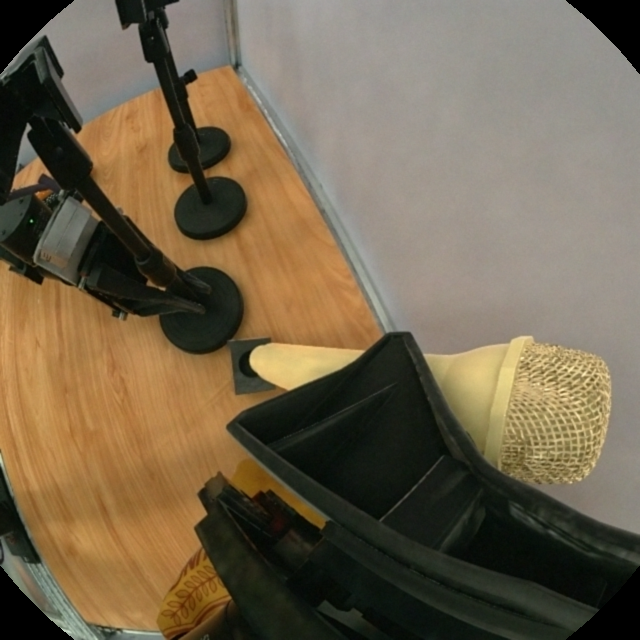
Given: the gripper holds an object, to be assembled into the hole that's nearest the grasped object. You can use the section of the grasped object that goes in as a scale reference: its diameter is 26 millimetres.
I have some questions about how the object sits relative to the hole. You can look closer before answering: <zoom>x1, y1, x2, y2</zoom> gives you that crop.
<zoom>220, 300, 320, 400</zoom>
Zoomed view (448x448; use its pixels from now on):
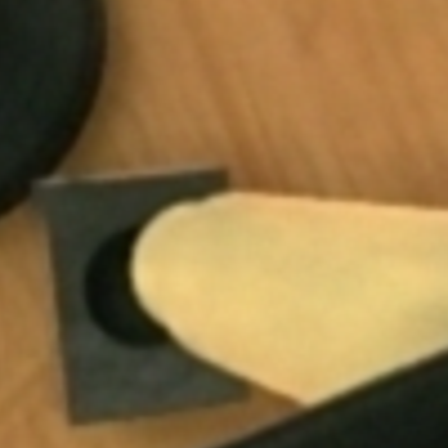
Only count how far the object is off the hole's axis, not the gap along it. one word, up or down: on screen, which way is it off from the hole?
up
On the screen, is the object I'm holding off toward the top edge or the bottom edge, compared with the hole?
top
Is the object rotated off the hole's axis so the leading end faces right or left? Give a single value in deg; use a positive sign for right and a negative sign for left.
-10
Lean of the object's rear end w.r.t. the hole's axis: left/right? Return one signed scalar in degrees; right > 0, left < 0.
10
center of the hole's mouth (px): (144, 287)
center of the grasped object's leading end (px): (190, 266)
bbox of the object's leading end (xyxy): [131, 203, 247, 329]
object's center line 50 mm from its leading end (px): (313, 298)
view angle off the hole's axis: 13°
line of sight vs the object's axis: 24°
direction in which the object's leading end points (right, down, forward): [-0.57, 0.02, 0.82]
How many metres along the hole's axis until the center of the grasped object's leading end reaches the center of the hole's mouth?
Hard to tell when looking along the axis: about 0.0170 to 0.0460 m. A side view would settle it.
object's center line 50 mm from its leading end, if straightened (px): (262, 299)
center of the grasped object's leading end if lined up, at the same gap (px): (176, 307)
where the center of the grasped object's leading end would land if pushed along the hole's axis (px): (157, 251)
